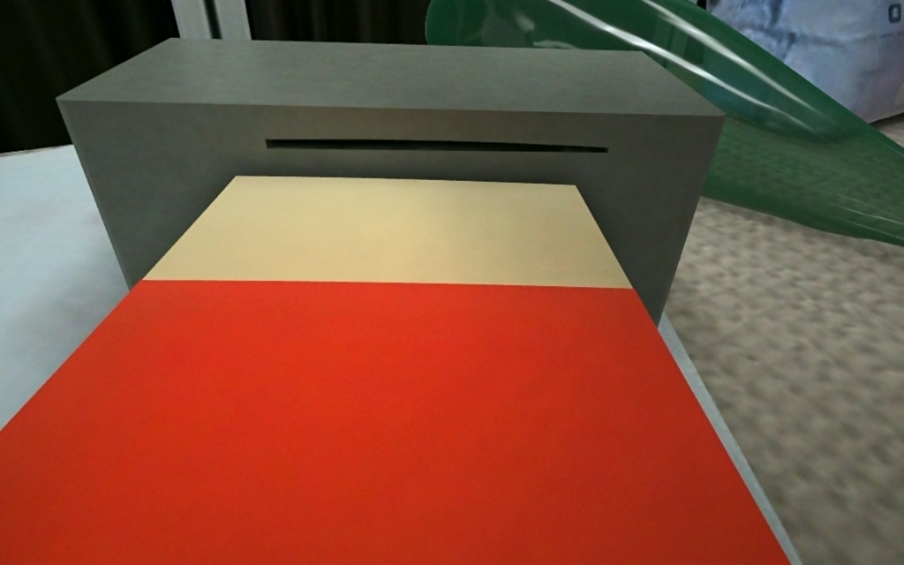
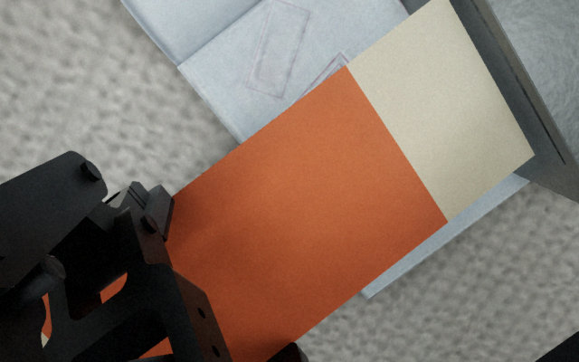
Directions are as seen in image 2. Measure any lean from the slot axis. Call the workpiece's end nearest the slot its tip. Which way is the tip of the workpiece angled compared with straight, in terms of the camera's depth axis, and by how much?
Away from the camera, 4.2°
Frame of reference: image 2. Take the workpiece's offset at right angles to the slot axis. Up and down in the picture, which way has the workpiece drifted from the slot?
Up
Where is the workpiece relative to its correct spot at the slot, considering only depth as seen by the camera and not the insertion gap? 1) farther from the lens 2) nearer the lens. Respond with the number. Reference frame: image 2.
1
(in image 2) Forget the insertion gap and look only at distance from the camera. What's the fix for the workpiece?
Move it toward the camera.
